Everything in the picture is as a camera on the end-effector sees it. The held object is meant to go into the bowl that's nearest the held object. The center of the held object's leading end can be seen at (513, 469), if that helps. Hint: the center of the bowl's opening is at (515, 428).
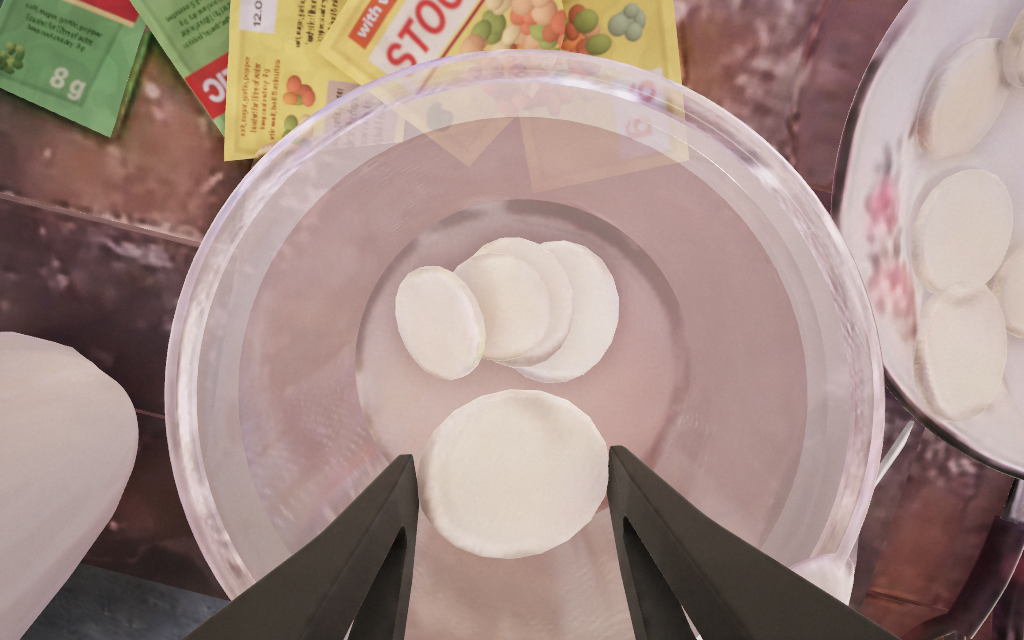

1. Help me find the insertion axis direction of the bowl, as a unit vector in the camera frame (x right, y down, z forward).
[0.04, -0.11, 0.99]

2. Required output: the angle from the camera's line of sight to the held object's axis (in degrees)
19

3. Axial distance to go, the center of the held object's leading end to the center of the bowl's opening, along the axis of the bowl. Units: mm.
6.0 mm

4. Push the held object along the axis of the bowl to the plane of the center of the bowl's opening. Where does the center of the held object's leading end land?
(513, 459)

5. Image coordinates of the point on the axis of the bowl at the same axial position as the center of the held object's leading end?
(514, 437)

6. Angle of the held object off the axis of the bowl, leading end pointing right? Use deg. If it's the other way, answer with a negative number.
-1

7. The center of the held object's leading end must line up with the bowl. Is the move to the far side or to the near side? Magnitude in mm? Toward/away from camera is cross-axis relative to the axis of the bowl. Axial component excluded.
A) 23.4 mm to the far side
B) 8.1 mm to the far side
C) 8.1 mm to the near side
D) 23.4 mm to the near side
C

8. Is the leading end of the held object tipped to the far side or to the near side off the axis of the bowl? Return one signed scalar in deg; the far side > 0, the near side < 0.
5
